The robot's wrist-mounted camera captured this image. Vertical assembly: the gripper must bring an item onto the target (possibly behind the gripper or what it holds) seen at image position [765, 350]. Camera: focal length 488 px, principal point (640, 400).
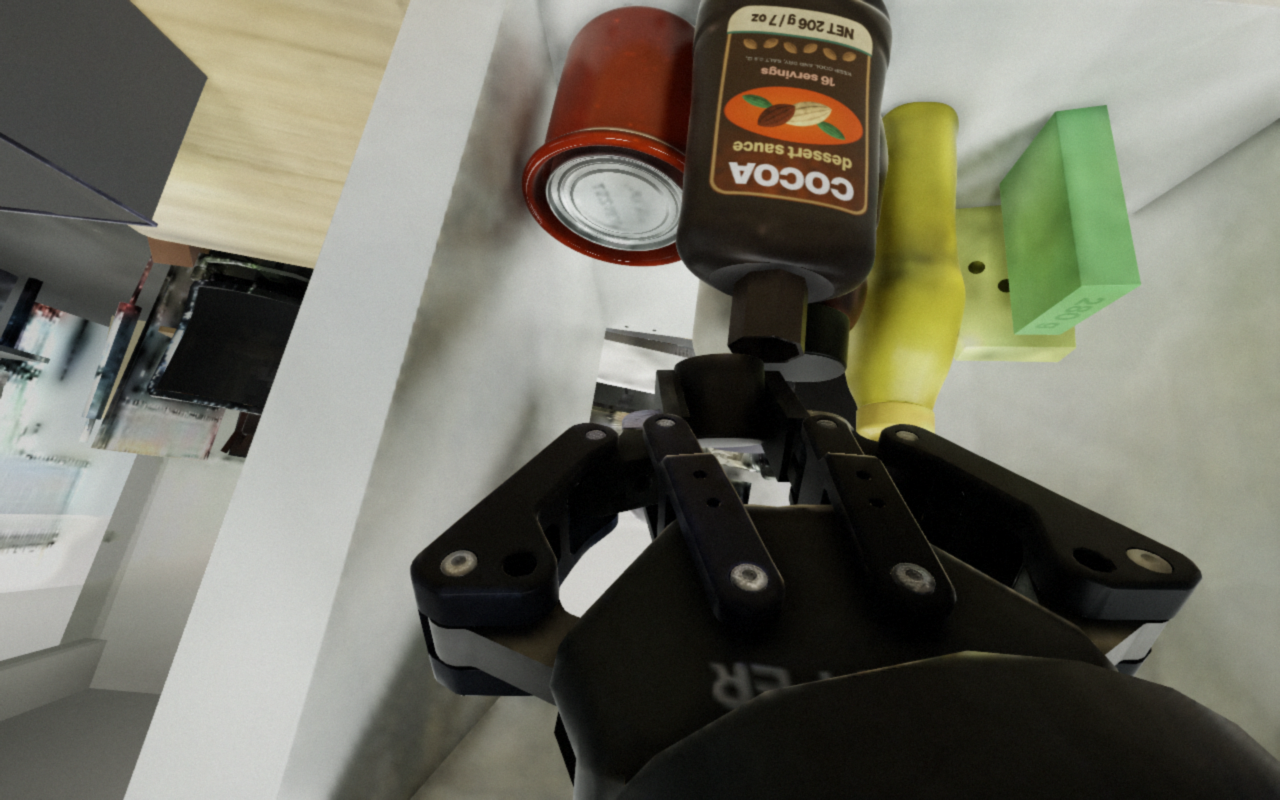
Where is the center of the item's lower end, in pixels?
(718, 365)
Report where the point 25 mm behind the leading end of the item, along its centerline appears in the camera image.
(720, 438)
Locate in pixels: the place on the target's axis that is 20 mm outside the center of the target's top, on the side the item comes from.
(760, 408)
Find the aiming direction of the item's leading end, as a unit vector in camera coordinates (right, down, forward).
[0.01, -0.98, 0.20]
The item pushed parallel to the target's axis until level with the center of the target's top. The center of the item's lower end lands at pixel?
(720, 349)
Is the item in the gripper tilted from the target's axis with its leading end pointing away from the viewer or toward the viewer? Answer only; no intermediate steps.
Toward
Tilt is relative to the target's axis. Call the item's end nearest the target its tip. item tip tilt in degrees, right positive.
-7
